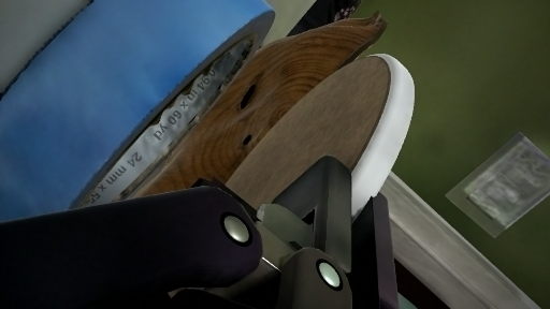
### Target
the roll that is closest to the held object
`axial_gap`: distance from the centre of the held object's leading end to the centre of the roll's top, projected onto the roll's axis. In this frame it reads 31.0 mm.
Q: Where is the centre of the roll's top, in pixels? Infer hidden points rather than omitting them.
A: (165, 138)
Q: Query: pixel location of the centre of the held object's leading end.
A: (266, 185)
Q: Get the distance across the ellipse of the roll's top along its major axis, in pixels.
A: 349
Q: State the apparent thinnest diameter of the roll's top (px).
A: 42
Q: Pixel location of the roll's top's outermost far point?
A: (179, 146)
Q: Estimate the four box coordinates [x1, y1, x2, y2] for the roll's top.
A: [36, 10, 278, 265]
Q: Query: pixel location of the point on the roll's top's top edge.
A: (277, 18)
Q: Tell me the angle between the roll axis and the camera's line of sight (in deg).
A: 83.4
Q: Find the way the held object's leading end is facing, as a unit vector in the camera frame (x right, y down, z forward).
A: [-0.75, -0.61, -0.24]
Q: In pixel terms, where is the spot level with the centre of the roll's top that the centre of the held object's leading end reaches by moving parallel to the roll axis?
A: (189, 115)
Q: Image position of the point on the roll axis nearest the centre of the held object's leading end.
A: (245, 211)
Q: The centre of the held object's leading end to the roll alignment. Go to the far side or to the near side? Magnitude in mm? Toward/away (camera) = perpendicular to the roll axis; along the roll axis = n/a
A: Unclear from this view: probably between 9.0 mm to the near side and 2.0 mm to the far side. I'd look again from closer, or from another side.
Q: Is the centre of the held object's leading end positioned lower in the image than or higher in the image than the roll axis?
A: higher
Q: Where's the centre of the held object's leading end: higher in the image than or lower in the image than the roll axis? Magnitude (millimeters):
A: 9.7 mm higher
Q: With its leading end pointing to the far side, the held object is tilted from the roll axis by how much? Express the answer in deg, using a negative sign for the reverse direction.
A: -11.2
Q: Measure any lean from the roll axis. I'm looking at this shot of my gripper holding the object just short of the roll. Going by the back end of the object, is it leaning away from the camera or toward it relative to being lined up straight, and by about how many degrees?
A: Away from the camera, 11.2°
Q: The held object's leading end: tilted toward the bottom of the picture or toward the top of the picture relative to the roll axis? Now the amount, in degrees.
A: 4.1° down
